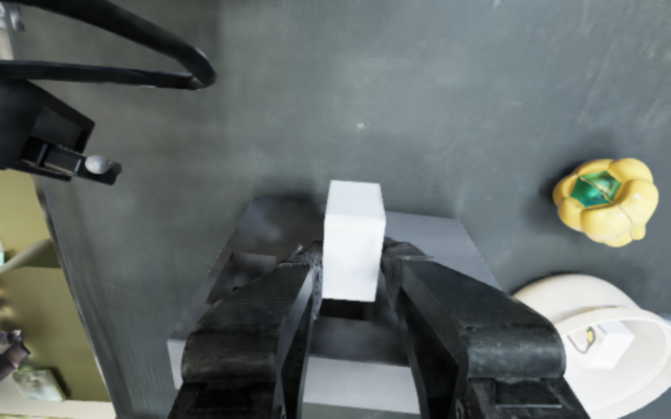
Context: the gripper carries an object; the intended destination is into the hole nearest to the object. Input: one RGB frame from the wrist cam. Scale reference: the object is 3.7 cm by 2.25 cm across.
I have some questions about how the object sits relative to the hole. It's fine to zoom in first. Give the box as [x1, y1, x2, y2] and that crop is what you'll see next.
[250, 140, 440, 330]
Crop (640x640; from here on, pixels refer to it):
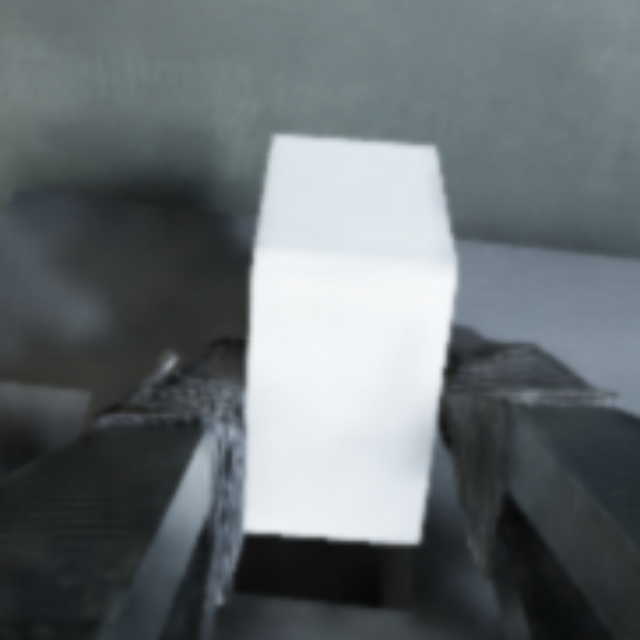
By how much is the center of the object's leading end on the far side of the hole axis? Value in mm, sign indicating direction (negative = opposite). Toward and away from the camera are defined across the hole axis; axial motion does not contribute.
0.0
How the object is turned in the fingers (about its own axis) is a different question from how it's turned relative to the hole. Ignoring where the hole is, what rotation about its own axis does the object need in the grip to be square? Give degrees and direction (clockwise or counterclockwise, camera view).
3° counterclockwise
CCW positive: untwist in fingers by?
+3°
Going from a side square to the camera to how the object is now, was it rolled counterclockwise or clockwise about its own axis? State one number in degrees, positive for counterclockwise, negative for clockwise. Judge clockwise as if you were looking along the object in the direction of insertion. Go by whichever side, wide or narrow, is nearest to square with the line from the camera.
+2
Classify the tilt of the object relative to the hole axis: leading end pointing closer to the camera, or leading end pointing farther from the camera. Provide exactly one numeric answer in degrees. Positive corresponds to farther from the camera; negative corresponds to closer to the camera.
0
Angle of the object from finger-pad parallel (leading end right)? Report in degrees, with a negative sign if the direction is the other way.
-4
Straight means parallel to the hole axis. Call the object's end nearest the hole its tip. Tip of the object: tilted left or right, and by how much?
Right by 3°
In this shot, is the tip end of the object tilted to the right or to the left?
It's tilted to the right.
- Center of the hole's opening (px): (324,500)
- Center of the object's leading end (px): (331,451)
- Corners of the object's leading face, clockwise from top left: (261,370), (405,381), (417,552), (239,538)
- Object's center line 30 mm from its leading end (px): (348,256)
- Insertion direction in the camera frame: [-0.11, 0.88, 0.46]
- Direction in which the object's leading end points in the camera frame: [-0.06, 0.89, 0.45]
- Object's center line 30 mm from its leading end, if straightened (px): (361,259)
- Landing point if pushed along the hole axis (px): (323,500)
